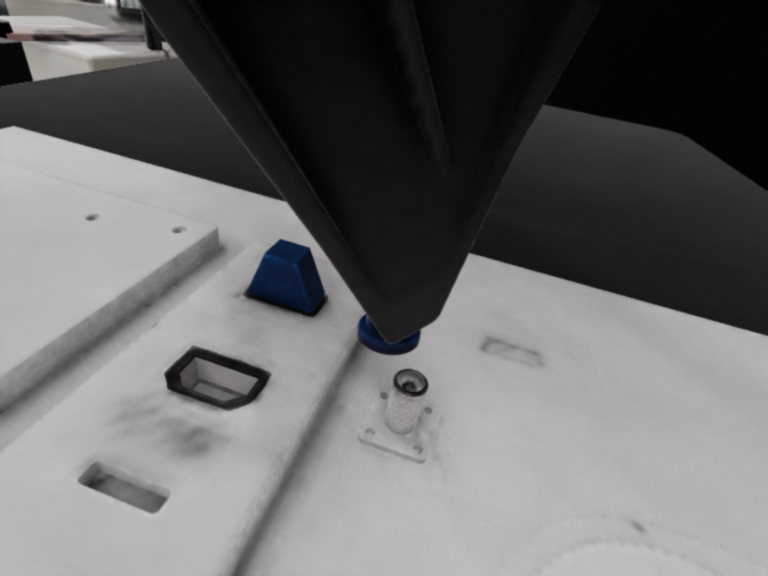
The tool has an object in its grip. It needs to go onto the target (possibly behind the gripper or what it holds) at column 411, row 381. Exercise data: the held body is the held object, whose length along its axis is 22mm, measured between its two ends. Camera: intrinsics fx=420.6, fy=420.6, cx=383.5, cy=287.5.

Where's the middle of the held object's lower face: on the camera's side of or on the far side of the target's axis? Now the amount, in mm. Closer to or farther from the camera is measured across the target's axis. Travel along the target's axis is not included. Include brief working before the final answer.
Leading end at [388, 337], target at [411, 381]
Gap along the axis ≈ 9.1 mm
Pushed straight on, it lands at [382, 364]
Its miss has a component of 8.6 px away from the camera
Scale that way ≈ 3.06 px/mm
Offset = 8.6 / 3.06 = 2.8 mm
Answer: far side, 2.8 mm
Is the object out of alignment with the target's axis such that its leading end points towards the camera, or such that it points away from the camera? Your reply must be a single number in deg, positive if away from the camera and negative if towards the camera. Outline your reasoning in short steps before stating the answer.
If it were straight, the object would be seen about 48° from end-on
It's seen about 56° from end-on
Its tail end leans 56 - 48 = 8° away from the camera, so its leading end points towards the camera
Answer: -8
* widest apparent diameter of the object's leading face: 63 px
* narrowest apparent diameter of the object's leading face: 35 px
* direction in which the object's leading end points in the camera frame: [-0.12, 0.88, 0.46]
